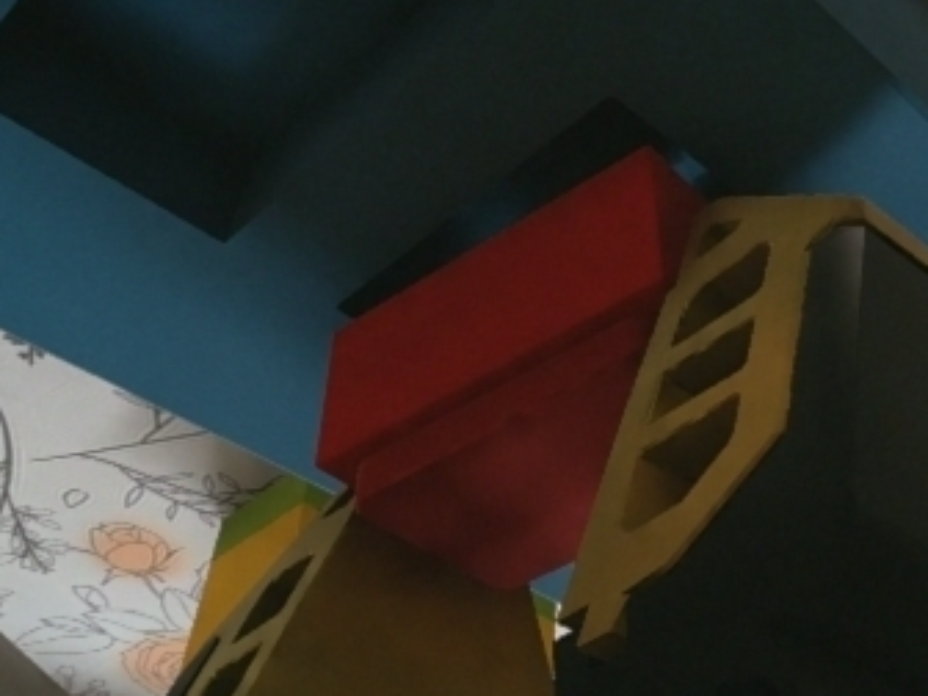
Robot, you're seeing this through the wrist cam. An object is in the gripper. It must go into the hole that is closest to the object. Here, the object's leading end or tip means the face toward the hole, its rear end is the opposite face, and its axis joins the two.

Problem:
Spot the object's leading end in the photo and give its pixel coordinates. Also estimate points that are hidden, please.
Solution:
[567, 312]
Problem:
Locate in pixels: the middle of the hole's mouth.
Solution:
[566, 280]
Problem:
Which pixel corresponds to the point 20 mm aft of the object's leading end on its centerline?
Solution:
[571, 451]
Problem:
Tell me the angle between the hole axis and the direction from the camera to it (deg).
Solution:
48 deg
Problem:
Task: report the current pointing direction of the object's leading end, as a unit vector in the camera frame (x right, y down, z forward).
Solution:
[-0.07, -0.70, 0.71]
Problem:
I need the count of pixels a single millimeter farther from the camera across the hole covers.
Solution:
5.4
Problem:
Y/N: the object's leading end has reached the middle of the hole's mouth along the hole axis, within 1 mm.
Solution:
no
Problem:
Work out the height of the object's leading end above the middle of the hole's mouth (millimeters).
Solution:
5.4 mm
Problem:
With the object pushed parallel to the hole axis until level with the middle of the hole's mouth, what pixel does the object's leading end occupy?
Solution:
[569, 279]
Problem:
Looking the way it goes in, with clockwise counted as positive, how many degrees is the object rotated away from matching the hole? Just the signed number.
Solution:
+8
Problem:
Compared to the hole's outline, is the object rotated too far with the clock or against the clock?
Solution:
with
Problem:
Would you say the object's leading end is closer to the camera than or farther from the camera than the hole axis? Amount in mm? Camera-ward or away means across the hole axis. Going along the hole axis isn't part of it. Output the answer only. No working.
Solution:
closer, 0.3 mm
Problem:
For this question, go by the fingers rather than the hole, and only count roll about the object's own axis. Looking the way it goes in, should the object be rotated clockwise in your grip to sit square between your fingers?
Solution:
No
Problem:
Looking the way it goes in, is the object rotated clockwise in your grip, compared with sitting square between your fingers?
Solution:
Yes
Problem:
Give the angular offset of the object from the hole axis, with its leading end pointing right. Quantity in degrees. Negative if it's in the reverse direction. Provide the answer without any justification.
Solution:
-4
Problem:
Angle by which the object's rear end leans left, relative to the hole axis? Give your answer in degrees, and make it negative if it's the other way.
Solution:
-4
